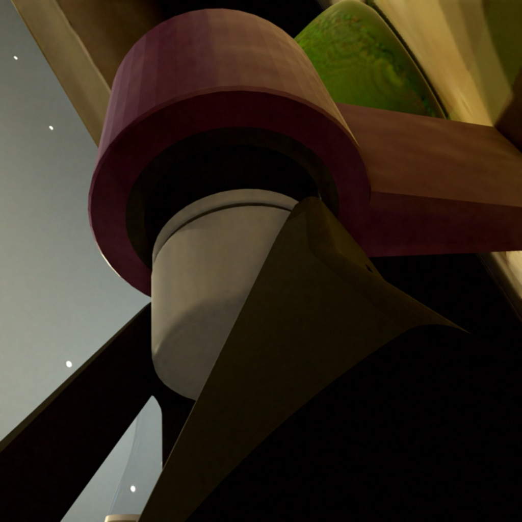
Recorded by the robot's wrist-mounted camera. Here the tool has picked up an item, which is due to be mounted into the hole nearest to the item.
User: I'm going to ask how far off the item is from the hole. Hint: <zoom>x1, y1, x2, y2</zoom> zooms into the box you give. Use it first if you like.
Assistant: <zoom>100, 90, 400, 390</zoom>
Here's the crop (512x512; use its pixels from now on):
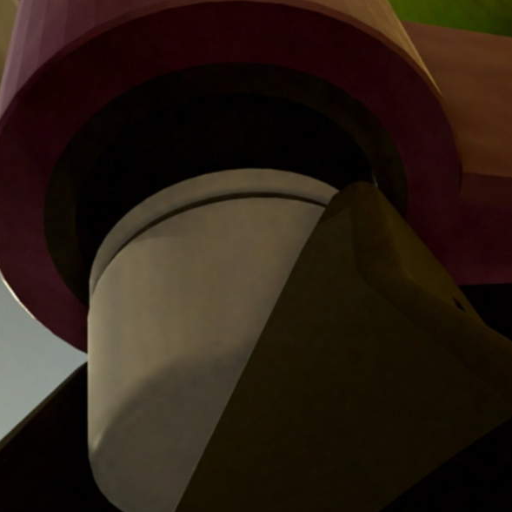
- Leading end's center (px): [238, 283]
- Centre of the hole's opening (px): [231, 229]
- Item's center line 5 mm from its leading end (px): [244, 318]
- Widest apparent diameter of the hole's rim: 306 px
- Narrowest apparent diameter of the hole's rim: 237 px
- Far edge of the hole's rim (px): [246, 331]
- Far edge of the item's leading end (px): [251, 370]
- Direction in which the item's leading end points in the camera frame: [-0.16, -0.72, 0.67]
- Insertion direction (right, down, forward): [-0.14, -0.69, 0.71]
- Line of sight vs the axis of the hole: 39°
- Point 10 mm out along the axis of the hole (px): [241, 295]
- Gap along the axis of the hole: 0.0035 m
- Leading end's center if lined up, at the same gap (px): [234, 251]
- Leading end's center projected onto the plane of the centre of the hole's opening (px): [234, 261]
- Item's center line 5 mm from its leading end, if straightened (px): [243, 316]
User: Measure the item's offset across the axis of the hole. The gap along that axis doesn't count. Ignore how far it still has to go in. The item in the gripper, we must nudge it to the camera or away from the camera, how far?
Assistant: To the camera, 4.5 mm.
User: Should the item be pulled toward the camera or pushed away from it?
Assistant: pulled
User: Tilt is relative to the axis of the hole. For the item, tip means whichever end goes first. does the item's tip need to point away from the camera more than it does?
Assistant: yes
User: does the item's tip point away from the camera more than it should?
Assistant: no
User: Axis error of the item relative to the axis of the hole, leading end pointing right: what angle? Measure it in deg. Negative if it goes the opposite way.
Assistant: -1
